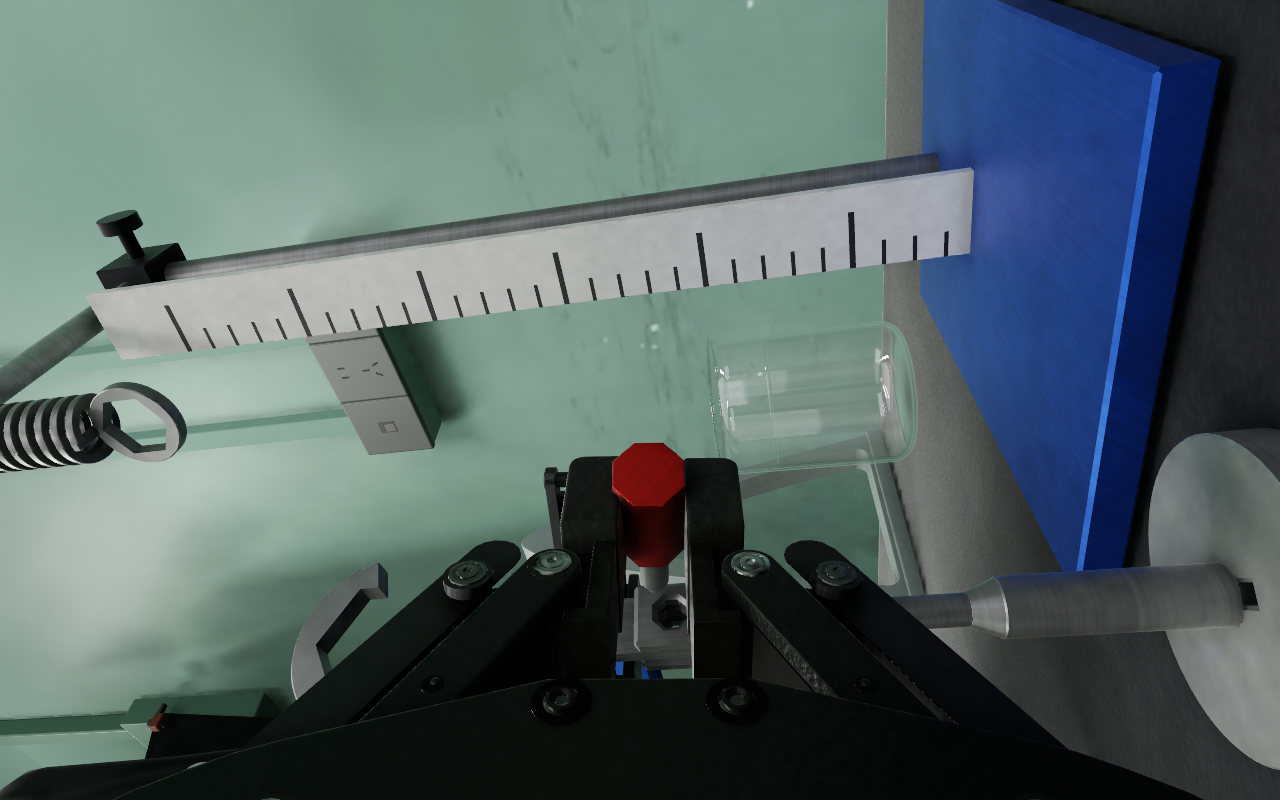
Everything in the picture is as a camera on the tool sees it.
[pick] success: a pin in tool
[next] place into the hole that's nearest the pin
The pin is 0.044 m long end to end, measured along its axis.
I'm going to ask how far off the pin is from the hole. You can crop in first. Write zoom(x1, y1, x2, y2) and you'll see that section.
zoom(600, 490, 780, 670)
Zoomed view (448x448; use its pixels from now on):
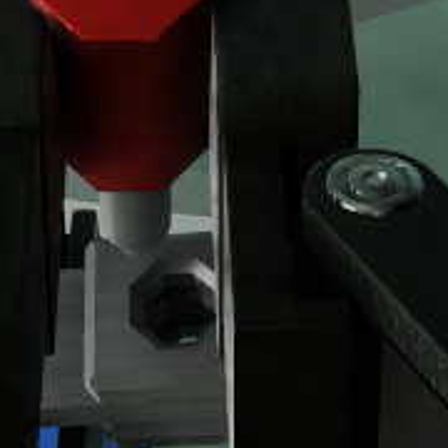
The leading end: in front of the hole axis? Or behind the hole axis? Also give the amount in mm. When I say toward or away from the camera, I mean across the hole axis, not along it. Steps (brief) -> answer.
Leading end at (137, 239), hole at (176, 303)
Gap along the axis ≈ 3.3 mm
Pushed straight in, it lands at (143, 259)
Its miss has a component of 51.4 px away from the viewer
Scale that way ≈ 12.55 px/mm
Offset = 51.4 / 12.55 = 4.1 mm
Answer: 4.1 mm behind
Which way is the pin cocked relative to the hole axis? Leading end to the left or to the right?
Left
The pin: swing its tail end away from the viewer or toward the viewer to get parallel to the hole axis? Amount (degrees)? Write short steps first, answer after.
If it were straight, the pin would be seen about 27° from end-on
It's seen about 20° from end-on
Its tail end leans 27 - 20 = 7° toward the viewer, so its leading end points away from the viewer
Answer: 7° away
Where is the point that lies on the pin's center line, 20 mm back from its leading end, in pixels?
(131, 130)
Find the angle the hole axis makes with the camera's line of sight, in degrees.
25
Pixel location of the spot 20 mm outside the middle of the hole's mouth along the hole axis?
(138, 174)
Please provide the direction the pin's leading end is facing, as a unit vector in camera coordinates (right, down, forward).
[0.04, 0.55, 0.84]
